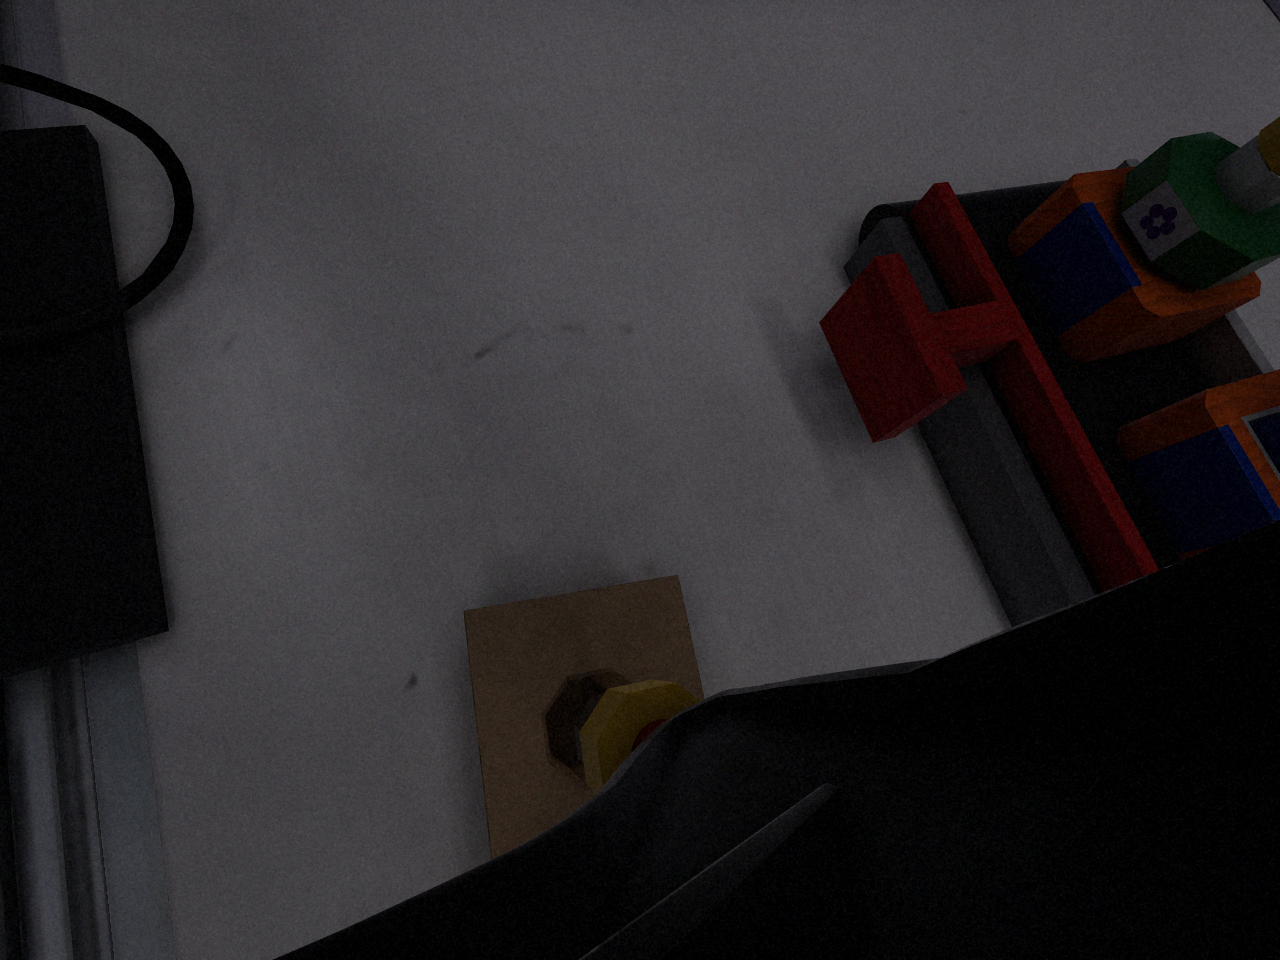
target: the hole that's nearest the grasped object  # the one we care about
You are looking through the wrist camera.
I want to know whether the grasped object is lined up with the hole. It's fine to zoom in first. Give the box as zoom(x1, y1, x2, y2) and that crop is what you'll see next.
zoom(490, 620, 700, 830)
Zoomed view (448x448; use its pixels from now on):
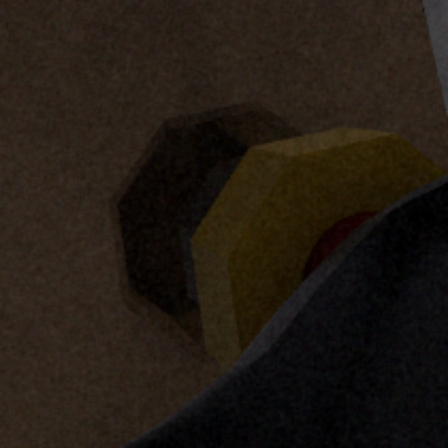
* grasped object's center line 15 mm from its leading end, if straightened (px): [291, 249]
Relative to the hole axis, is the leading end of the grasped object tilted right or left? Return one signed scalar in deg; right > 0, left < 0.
-6.2
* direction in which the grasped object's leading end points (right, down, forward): [-0.31, 0.25, 0.92]
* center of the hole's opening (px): [230, 227]
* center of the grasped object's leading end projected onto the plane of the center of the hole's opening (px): [227, 228]
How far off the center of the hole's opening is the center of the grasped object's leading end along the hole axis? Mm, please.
Unclear from nearly end-on: probably 19 to 36 mm. A side view would settle it.
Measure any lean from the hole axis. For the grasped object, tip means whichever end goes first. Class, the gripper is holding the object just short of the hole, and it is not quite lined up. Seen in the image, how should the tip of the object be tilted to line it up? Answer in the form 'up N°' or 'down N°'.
down 3.8°
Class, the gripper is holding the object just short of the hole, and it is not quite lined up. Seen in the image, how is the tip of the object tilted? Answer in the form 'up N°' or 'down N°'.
up 3.8°
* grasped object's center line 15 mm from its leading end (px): [310, 261]
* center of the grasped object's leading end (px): [263, 240]
